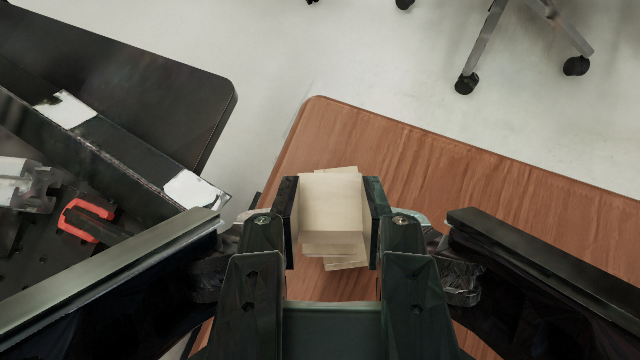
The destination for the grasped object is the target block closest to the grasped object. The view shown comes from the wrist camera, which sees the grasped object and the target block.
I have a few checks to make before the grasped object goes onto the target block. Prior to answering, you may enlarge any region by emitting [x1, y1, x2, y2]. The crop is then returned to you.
[270, 160, 390, 280]
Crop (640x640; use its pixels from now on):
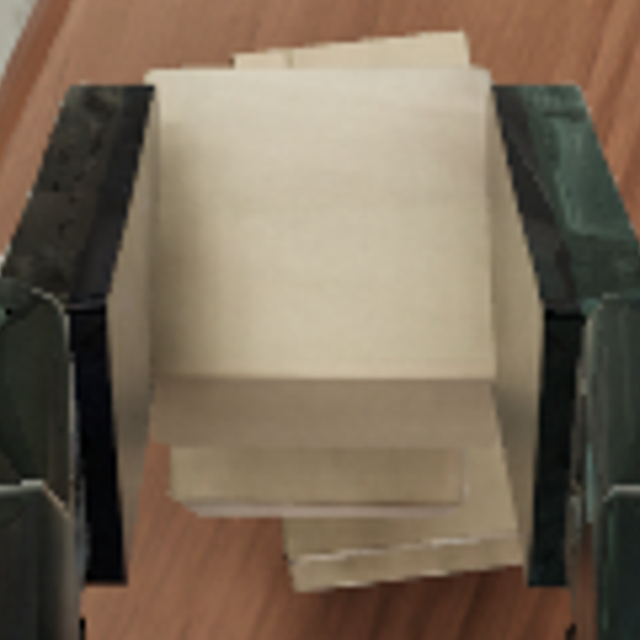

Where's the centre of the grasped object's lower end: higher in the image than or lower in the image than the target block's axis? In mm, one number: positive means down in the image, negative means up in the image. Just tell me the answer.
-1.7

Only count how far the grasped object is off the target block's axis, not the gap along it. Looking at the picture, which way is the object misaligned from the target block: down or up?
Up

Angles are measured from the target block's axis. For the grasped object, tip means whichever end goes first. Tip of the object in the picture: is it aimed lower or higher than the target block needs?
lower

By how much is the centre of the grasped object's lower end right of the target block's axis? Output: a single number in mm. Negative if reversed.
-0.1

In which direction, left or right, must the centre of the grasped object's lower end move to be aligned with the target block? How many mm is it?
Right, 0.1 mm
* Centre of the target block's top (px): [319, 346]
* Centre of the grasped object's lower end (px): [319, 293]
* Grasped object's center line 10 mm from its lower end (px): [319, 236]
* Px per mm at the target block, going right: 10.1
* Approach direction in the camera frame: [0.02, 0.27, 0.96]
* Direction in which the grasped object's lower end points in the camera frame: [0.02, 0.56, 0.83]
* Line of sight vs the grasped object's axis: 28.0 degrees

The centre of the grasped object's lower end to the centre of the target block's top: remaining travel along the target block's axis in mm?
Can't tell exactly when looking along the axis: probably 9 to 27 mm. A look from the side would settle it.
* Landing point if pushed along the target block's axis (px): [317, 329]
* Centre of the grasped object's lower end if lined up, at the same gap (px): [321, 312]
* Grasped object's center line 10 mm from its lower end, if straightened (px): [320, 273]
